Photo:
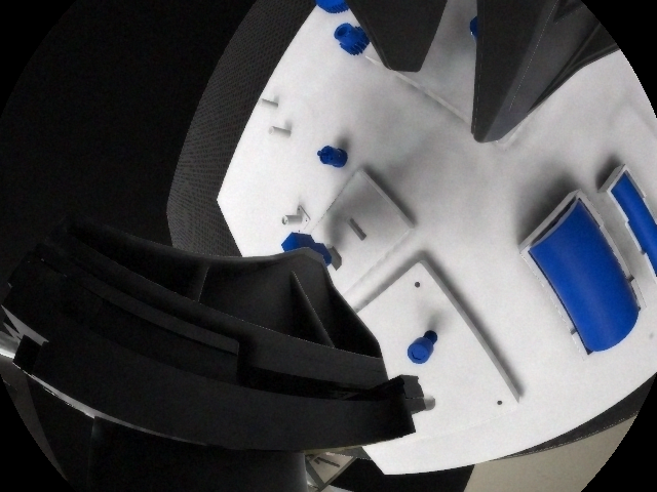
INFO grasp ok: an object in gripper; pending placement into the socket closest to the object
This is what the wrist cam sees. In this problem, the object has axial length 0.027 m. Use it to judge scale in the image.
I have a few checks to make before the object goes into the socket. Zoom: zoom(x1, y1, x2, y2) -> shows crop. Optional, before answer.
zoom(250, 180, 360, 290)
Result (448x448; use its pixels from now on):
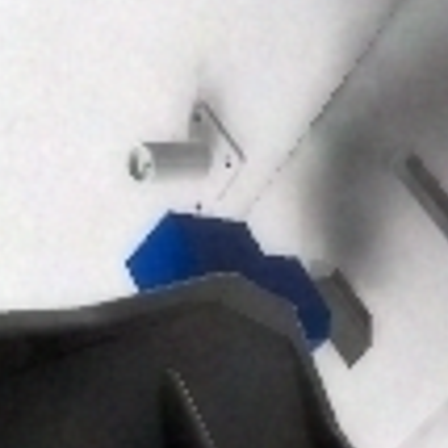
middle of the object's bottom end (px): (297, 301)
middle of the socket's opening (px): (334, 306)
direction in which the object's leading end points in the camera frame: [0.62, 0.06, 0.78]
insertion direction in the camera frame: [0.66, -0.11, 0.74]
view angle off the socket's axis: 41°
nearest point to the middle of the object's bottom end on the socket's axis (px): (297, 314)
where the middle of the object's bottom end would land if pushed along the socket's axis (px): (334, 293)

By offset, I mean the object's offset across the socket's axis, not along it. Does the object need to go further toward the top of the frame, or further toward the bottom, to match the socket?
Further toward the bottom

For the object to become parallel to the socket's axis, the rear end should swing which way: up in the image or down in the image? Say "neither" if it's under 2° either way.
down

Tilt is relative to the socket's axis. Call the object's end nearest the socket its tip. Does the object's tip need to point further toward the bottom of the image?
No

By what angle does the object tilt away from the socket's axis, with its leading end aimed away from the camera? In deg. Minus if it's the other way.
5
